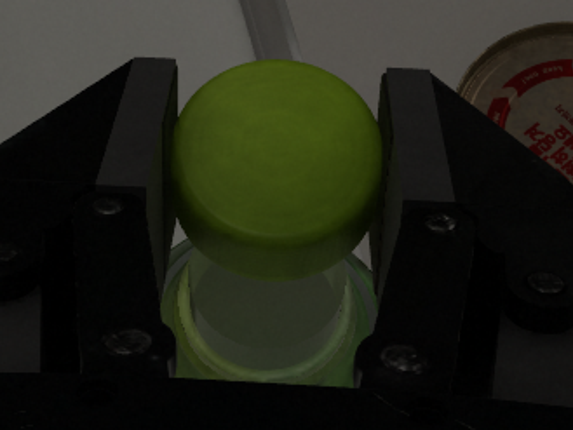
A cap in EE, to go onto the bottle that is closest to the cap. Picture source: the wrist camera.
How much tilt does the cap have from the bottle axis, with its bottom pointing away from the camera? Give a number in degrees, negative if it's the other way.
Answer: 1
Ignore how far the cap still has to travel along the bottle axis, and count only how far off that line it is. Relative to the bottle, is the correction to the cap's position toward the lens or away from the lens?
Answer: Toward the lens
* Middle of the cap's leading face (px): (274, 185)
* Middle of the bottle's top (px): (267, 273)
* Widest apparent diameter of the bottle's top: 159 px
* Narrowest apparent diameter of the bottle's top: 146 px
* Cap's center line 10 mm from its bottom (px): (276, 153)
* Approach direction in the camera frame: [0.01, 0.45, 0.90]
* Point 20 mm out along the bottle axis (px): (271, 221)
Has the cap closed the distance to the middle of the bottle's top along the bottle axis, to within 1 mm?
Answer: No
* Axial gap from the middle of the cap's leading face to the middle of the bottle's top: 25.0 mm
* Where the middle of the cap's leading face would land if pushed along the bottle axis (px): (269, 253)
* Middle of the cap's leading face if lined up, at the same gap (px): (272, 207)
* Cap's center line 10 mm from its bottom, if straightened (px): (277, 153)
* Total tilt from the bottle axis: 1°
